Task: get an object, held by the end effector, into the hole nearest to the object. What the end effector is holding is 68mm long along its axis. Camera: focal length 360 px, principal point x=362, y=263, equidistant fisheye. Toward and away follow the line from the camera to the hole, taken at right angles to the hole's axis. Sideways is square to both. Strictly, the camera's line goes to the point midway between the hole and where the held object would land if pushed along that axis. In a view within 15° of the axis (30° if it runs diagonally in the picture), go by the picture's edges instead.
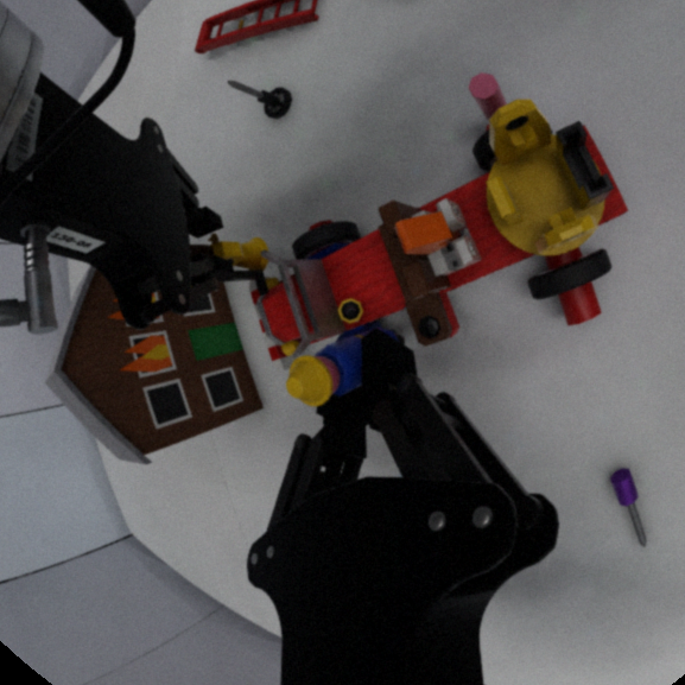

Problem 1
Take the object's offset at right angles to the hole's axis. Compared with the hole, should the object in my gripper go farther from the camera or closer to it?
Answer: It should go farther from the camera.
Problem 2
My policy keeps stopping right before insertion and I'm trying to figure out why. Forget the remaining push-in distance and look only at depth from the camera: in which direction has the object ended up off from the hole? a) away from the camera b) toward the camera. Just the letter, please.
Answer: b
